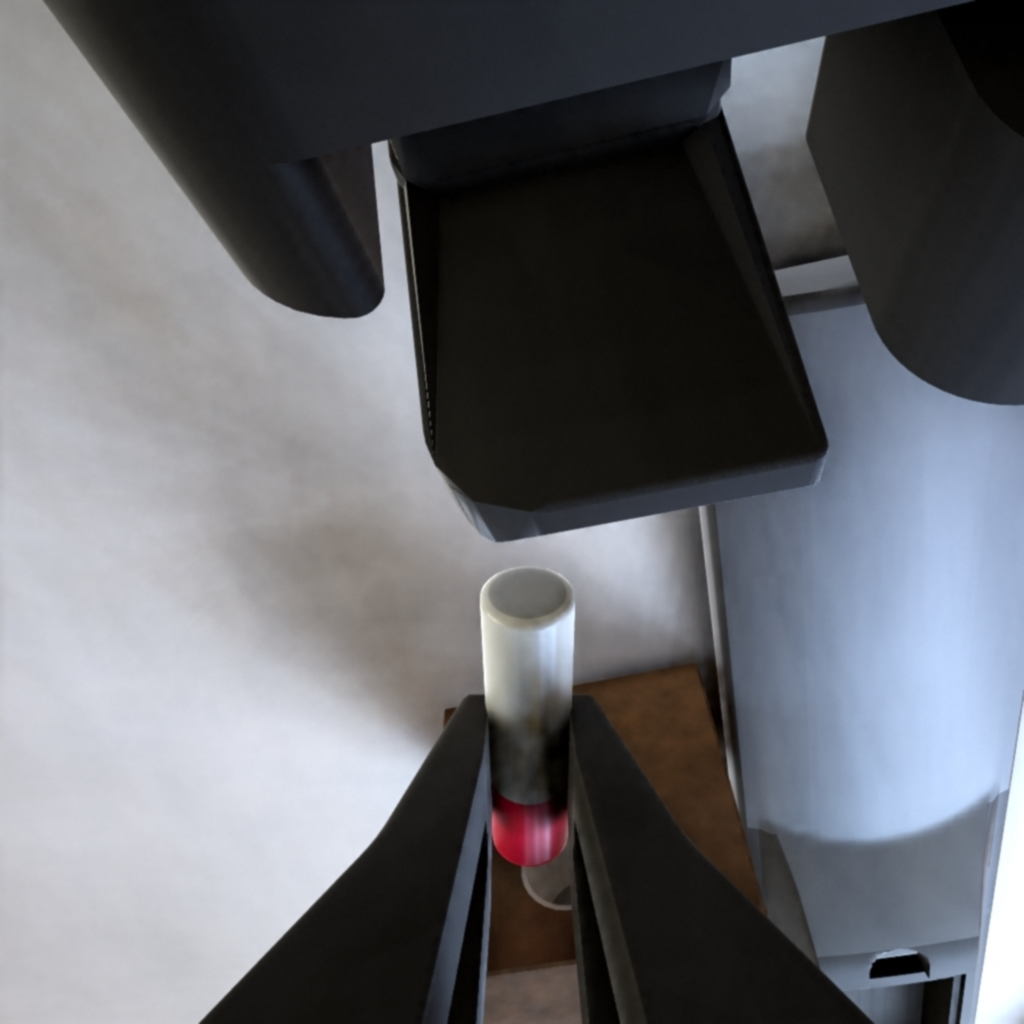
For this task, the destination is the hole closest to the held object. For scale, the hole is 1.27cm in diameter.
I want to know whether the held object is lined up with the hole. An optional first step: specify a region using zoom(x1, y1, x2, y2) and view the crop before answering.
zoom(380, 650, 740, 1010)
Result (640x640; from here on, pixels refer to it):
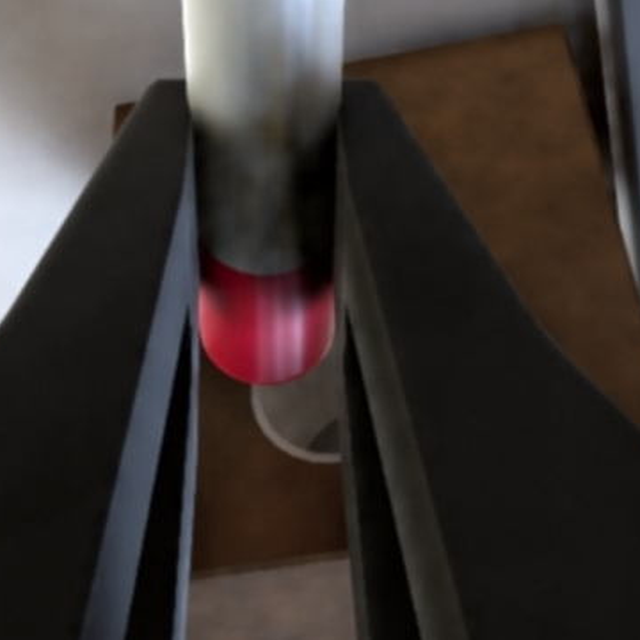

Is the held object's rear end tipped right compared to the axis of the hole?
yes

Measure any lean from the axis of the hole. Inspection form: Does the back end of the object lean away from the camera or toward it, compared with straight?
The back end leans 7° toward the camera.

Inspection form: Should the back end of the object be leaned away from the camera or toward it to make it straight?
The back end should be leaned 7° away from the camera.

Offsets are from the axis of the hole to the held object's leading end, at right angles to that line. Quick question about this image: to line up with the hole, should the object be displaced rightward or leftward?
It should be displaced rightward.

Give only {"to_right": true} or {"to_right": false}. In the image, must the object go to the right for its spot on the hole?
{"to_right": true}
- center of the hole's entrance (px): (337, 379)
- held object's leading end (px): (266, 336)
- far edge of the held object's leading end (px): (250, 282)
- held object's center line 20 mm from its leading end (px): (265, 164)
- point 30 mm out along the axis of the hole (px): (245, 109)
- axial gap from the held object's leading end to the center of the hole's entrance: 6 mm
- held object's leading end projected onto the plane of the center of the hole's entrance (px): (286, 388)
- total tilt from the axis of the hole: 14°
